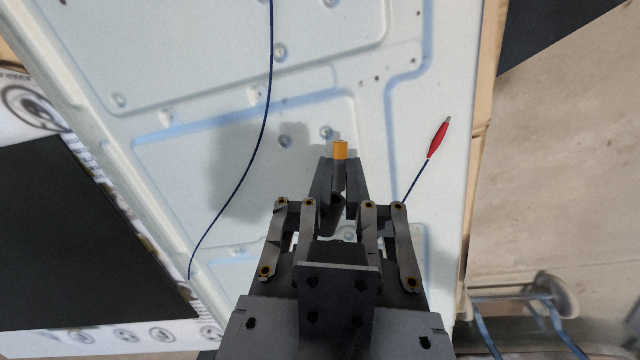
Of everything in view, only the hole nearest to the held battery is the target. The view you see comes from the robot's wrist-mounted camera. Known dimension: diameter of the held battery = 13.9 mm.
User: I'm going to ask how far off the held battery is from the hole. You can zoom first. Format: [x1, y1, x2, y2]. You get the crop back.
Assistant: [290, 120, 390, 220]
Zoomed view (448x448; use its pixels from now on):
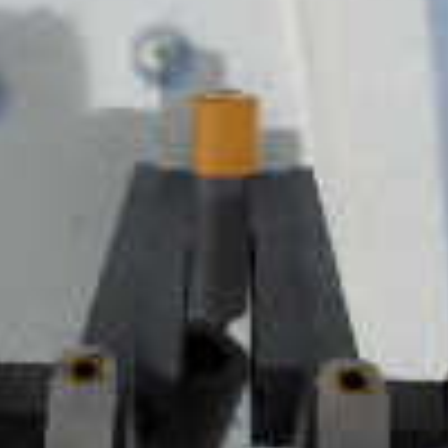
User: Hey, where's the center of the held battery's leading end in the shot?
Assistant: x=217, y=313
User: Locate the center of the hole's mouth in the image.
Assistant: x=194, y=349
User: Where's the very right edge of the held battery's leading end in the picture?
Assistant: x=248, y=316
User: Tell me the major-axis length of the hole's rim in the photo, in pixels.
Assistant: 77
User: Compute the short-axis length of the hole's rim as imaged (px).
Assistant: 38
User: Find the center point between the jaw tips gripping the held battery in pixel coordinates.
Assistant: x=221, y=216
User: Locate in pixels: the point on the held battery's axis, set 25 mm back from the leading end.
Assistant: x=221, y=206
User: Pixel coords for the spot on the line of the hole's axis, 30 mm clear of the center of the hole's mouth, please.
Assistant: x=236, y=227
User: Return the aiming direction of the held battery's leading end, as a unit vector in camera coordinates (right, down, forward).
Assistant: [-0.01, 0.95, 0.32]
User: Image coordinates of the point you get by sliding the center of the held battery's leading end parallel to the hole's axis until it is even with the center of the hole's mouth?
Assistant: x=211, y=330
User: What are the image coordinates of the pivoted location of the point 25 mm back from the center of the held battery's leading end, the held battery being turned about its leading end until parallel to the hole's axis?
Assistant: x=252, y=215
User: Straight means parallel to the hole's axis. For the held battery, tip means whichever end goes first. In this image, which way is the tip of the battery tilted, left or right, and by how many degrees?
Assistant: Right, 16 degrees
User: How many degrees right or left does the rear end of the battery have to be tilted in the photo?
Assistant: 16° right.
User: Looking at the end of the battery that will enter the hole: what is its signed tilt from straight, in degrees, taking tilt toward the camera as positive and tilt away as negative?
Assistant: 4°
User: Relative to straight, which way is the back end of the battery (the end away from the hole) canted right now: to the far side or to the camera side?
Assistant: Far side
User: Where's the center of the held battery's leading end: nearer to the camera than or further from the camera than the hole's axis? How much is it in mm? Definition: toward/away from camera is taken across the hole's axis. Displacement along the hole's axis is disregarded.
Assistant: 10.9 mm further
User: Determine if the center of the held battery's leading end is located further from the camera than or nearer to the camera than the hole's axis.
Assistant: Further
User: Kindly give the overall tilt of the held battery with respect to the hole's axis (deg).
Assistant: 17
